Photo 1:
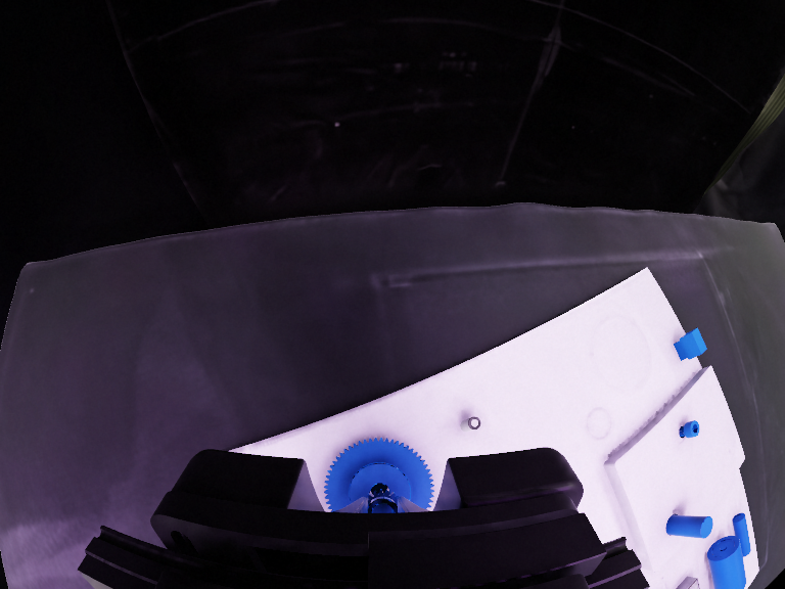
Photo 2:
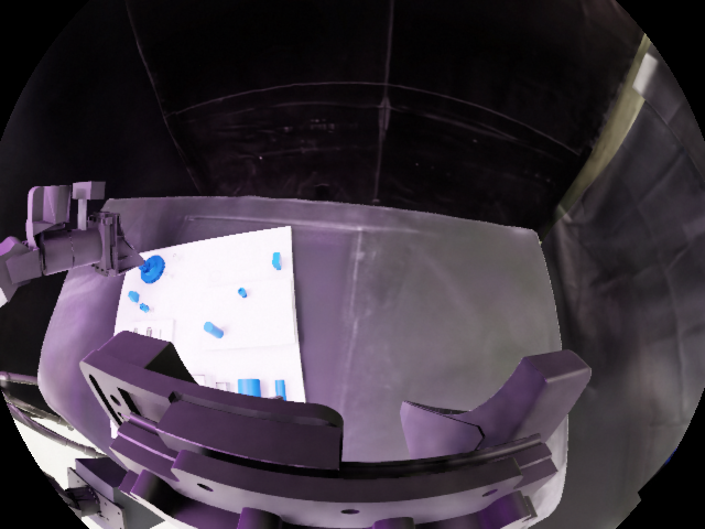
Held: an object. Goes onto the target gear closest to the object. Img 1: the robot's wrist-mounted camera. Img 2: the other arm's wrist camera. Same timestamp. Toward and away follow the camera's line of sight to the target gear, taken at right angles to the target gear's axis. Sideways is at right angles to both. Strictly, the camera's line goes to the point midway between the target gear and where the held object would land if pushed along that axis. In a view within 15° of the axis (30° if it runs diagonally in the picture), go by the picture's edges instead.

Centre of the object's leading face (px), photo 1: (382, 509)
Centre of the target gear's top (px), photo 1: (379, 492)
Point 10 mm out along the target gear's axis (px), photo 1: (380, 495)
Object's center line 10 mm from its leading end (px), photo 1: (382, 511)
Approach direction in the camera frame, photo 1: [-0.06, 0.44, 0.90]
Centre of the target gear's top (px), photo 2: (148, 265)
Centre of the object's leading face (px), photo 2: (144, 267)
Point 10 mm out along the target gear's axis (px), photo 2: (145, 262)
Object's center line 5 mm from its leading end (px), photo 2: (143, 265)
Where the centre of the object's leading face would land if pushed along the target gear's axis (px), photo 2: (146, 268)
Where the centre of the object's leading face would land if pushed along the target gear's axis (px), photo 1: (381, 506)
